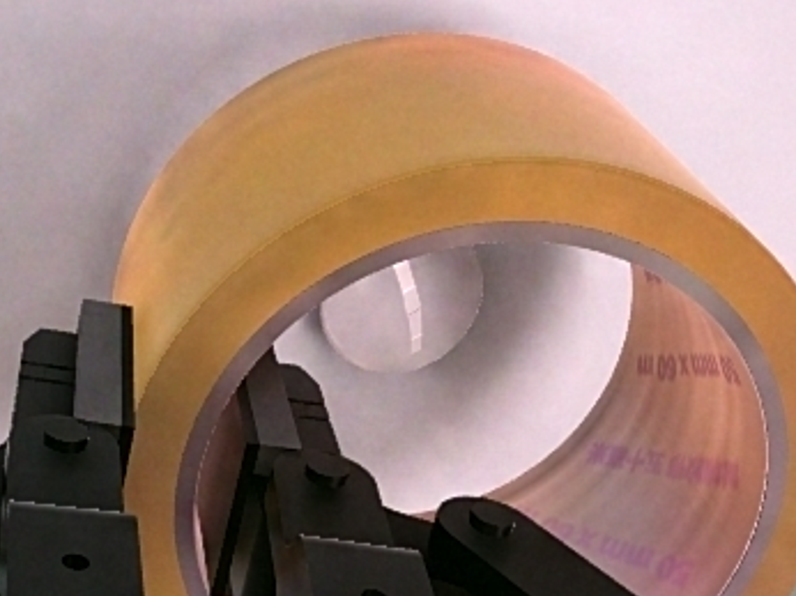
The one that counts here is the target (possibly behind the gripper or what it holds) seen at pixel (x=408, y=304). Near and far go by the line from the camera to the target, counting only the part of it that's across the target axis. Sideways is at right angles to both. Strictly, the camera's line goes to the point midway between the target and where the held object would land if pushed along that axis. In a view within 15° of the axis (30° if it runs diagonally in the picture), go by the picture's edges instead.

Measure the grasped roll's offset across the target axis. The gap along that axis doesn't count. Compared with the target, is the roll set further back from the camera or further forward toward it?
Further forward

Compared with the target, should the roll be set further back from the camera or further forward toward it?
Further back

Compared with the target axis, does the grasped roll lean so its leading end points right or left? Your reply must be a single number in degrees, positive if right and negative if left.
7

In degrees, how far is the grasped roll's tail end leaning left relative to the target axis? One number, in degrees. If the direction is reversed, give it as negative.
7

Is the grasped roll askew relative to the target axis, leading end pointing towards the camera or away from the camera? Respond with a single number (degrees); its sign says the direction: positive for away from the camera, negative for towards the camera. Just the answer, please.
6
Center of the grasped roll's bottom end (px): (405,320)
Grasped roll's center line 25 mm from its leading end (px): (435,394)
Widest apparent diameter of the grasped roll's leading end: 592 px
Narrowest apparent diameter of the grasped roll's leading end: 519 px
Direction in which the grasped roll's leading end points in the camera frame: [-0.09, -0.47, 0.88]
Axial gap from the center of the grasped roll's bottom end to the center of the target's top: 11.3 mm
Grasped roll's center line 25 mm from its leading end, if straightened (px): (461,392)
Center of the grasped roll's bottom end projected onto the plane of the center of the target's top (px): (383,292)
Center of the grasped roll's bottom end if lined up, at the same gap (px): (432,333)
